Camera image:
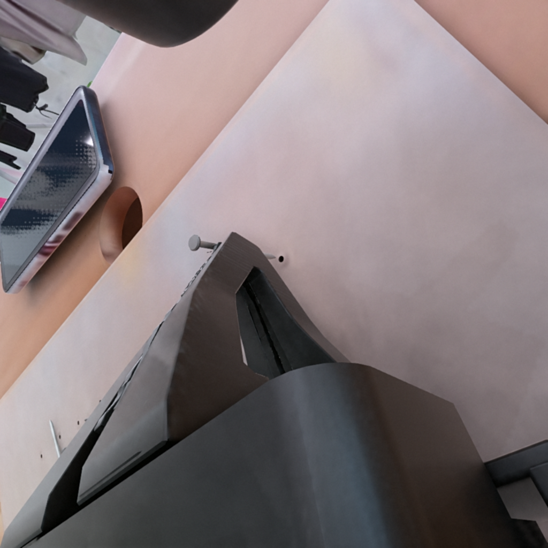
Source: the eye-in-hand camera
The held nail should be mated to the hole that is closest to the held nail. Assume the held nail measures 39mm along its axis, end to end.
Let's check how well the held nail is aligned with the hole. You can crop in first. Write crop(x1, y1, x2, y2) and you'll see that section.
crop(220, 200, 320, 300)
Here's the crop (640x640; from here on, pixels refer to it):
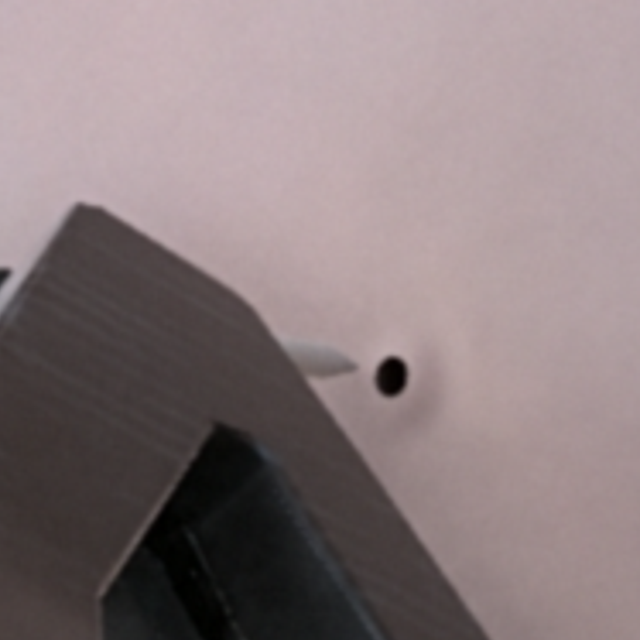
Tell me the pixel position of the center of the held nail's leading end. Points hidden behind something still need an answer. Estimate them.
(356, 367)
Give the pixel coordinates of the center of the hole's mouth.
(391, 376)
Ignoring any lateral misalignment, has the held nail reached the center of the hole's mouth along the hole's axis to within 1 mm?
yes
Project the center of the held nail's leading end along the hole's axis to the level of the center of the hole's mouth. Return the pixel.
(361, 368)
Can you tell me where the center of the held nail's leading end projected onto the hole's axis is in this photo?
(386, 375)
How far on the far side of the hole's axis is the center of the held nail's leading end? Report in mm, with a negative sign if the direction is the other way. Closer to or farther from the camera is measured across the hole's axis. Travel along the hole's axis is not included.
2.3
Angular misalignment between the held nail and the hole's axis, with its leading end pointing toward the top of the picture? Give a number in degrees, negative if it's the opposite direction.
0.4
